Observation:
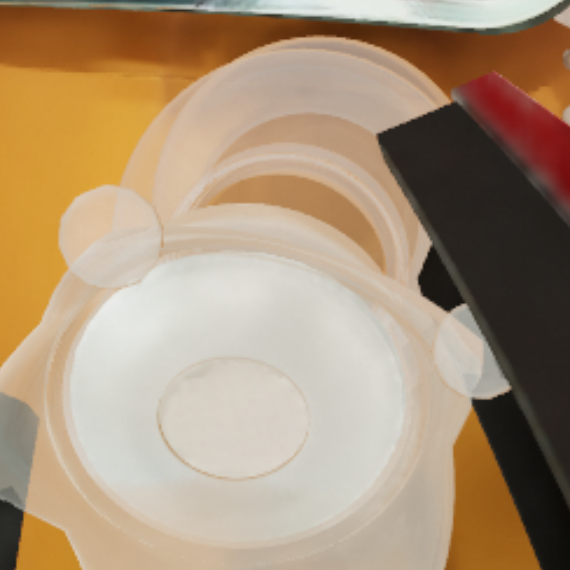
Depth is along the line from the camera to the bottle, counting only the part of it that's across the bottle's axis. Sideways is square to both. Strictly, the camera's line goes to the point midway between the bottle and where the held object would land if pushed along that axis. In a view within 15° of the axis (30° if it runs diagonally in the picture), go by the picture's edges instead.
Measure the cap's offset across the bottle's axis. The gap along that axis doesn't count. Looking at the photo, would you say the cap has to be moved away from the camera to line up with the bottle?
No
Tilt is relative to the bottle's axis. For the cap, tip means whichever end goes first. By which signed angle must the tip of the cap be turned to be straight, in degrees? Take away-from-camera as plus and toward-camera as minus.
+2.3°
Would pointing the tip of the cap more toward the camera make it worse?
Yes
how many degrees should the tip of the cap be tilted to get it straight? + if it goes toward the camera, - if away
-2.3°
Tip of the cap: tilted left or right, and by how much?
Left by 7.7°
